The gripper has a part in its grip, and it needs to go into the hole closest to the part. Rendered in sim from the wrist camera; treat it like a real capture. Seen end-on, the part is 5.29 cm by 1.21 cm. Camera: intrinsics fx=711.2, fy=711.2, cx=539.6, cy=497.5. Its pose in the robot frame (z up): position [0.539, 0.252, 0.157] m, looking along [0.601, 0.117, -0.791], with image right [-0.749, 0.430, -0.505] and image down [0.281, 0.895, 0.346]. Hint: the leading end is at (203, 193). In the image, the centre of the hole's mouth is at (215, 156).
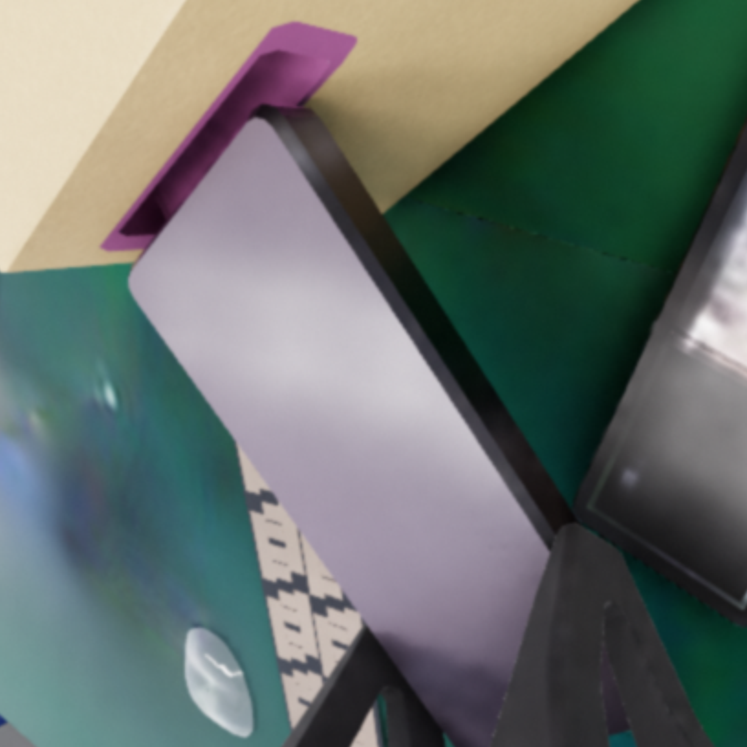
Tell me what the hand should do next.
Swing the part's back end 7° to the left, pivoting on its leading end. Roll it 4° anticlockwise, as seen from its back end. Move the part 0.005 m to the right and 0.004 m toward the viewer. Then slide it straight in.

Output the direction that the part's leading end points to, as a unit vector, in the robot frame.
[0.08, -0.99, 0.10]

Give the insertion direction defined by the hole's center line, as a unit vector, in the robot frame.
[0.00, -1.00, 0.00]

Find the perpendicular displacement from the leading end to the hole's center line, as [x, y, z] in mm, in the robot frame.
[-5.9, 0.0, -1.3]

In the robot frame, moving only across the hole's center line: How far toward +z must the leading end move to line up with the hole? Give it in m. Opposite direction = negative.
-0.001

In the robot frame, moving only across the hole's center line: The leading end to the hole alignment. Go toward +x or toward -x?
-x

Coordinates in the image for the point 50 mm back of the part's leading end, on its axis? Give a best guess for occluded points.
(363, 428)

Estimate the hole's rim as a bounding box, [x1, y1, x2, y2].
[121, 49, 329, 235]

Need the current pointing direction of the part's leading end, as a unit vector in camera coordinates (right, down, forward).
[-0.54, -0.83, -0.15]

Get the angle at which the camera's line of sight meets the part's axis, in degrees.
67°

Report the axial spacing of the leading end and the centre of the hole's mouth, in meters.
0.004 m

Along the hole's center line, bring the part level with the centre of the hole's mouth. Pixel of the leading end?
(194, 175)

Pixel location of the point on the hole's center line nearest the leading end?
(225, 175)
